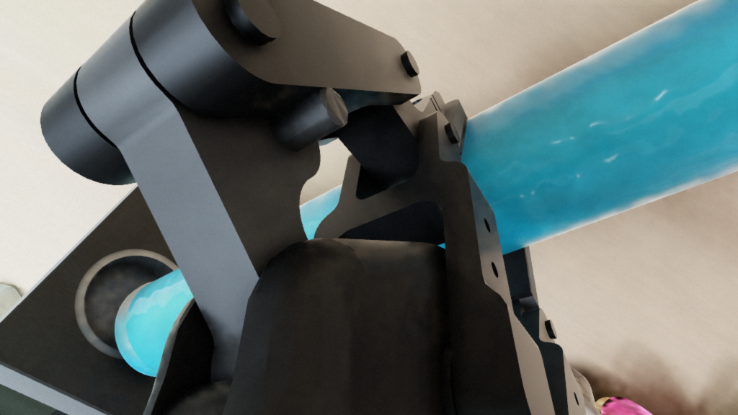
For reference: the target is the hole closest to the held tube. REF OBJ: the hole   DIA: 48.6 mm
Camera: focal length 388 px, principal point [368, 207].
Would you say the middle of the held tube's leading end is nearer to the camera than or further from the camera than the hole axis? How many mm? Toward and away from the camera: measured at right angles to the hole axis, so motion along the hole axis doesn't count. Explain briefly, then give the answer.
Leading end at [161, 328], hole at [140, 301]
Gap along the axis ≈ 4.4 mm
Pushed straight in, it lands at [156, 330]
Its miss has a component of 2.4 px further from the camera
Scale that way ≈ 2.07 px/mm
Offset = 2.4 / 2.07 = 1.2 mm
Answer: 1.2 mm further
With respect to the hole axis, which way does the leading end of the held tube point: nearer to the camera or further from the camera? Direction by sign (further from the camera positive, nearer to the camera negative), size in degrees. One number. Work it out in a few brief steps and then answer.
If it were straight, the held tube would be seen about 29° from end-on
It's seen about 36° from end-on
Its back end leans 36 - 29 = 7° further from the camera, so its leading end points nearer to the camera
Answer: -7
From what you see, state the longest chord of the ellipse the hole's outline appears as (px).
103
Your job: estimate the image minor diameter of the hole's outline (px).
96
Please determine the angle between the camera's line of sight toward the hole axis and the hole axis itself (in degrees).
28
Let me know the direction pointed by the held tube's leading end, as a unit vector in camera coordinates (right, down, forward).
[-0.83, 0.40, 0.39]
